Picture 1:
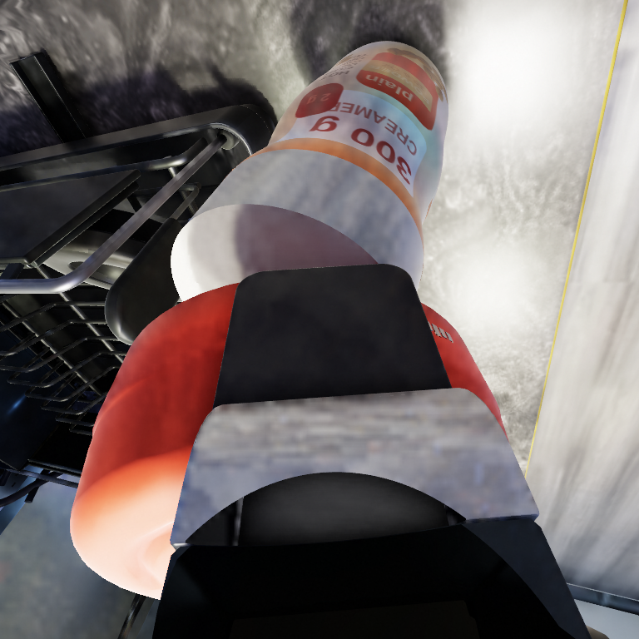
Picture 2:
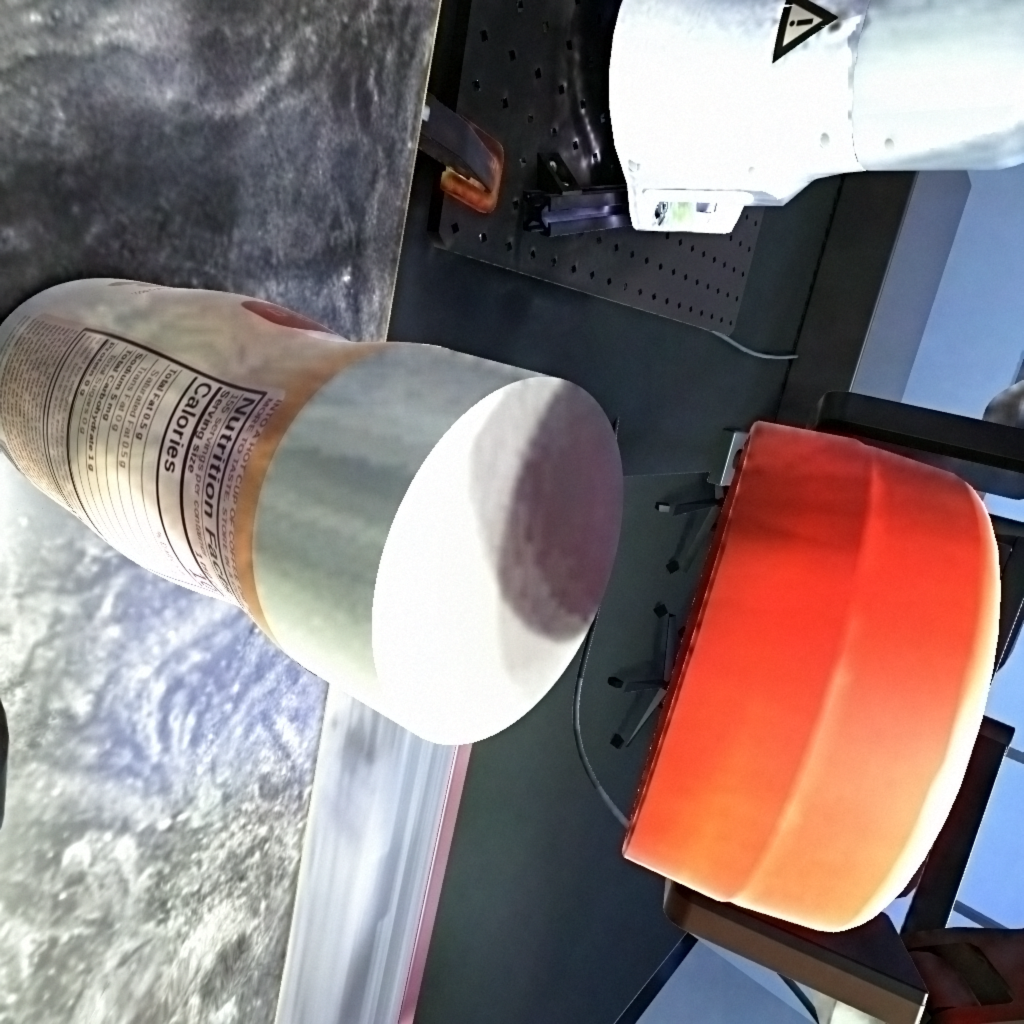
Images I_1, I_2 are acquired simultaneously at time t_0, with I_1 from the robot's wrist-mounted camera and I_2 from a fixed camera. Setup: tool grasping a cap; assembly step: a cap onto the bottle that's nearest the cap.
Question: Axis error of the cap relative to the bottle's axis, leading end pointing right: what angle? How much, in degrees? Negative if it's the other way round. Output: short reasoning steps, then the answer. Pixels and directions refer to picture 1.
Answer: Leading end at (302, 403)
10 mm back along its center line: (304, 443)
If it were straight, that would be at (287, 443)
The difference has a component of 14.7 px right
At about 4.77 px/mm, that's 14.7 / 4.77 = 3.1 mm
Its back end leans asin(3.1 / 10) = 18° that way, so its leading end points left
So: -18

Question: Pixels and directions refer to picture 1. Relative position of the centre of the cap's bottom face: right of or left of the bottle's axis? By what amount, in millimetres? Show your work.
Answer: Leading end at (302, 403), bottle at (282, 312)
Gap along the axis ≈ 25.6 mm
Pushed straight on, it lands at (332, 324)
Its miss has a component of 49.9 px right
Scale that way ≈ 3.64 px/mm
Offset = 49.9 / 3.64 = 13.7 mm
So: 13.7 mm right

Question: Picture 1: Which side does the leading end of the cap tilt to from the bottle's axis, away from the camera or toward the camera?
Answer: Away

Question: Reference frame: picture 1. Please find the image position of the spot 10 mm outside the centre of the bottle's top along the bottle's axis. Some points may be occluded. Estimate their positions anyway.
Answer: (269, 339)

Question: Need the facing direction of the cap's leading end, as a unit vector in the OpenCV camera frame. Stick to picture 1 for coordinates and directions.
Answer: [-0.06, -0.67, 0.74]

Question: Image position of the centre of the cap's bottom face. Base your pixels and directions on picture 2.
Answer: (685, 632)

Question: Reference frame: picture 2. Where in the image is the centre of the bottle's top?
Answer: (525, 567)

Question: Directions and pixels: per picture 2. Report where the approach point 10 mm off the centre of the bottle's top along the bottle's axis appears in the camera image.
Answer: (571, 587)

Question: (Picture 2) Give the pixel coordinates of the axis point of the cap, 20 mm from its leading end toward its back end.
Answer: (808, 673)

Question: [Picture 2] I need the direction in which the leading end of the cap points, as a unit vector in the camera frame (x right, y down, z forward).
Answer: [-0.92, -0.28, 0.26]

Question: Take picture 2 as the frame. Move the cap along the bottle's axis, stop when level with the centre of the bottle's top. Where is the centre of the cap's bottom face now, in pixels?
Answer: (564, 579)

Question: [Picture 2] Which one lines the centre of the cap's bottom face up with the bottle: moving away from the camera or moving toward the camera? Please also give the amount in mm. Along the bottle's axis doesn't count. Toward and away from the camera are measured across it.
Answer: 14.2 mm toward
